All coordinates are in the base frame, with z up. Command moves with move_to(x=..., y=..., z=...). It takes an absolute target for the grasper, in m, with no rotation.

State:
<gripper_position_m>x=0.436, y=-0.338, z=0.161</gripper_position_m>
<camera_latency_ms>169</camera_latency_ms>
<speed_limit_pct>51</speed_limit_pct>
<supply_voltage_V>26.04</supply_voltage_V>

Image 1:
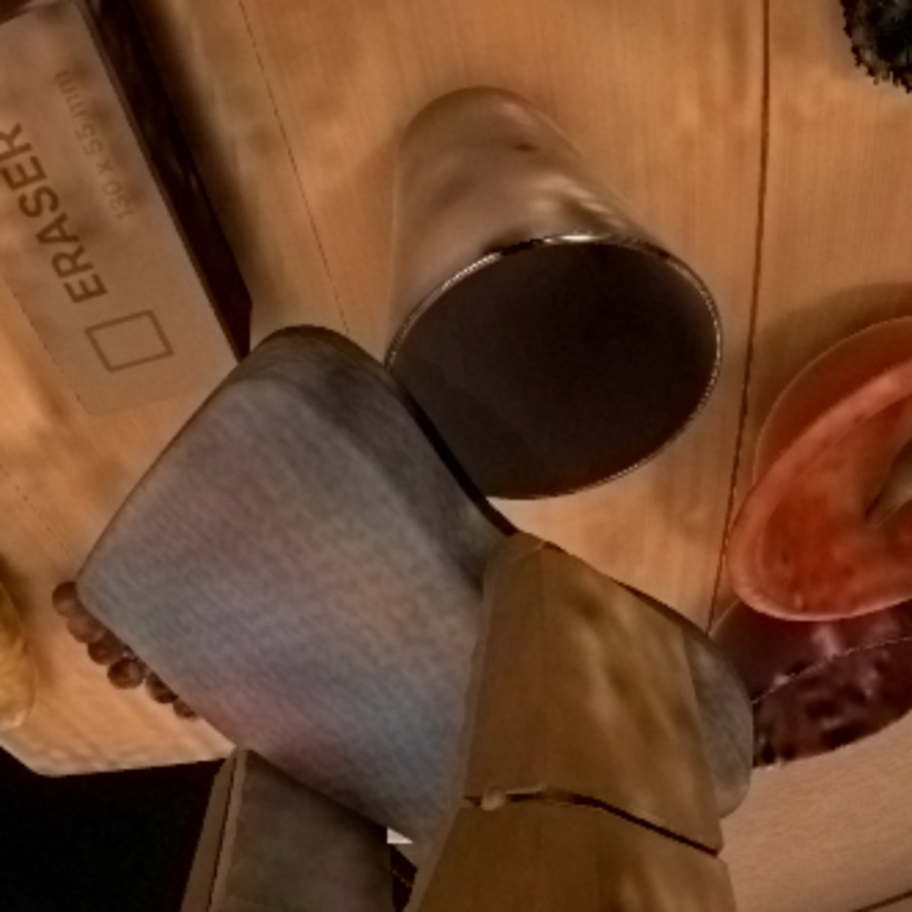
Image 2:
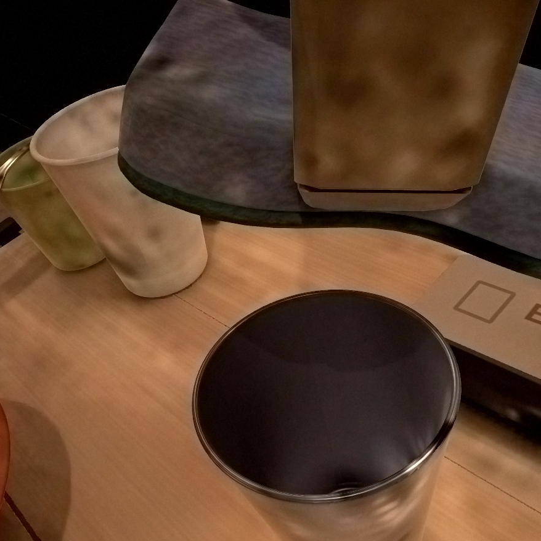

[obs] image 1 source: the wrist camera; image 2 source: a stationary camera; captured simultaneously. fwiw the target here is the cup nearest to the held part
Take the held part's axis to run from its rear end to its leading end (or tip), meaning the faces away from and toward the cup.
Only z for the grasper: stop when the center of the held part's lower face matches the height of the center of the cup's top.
move_to(x=0.436, y=-0.338, z=0.112)

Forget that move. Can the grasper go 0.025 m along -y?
move_to(x=0.436, y=-0.363, z=0.161)

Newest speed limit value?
51%
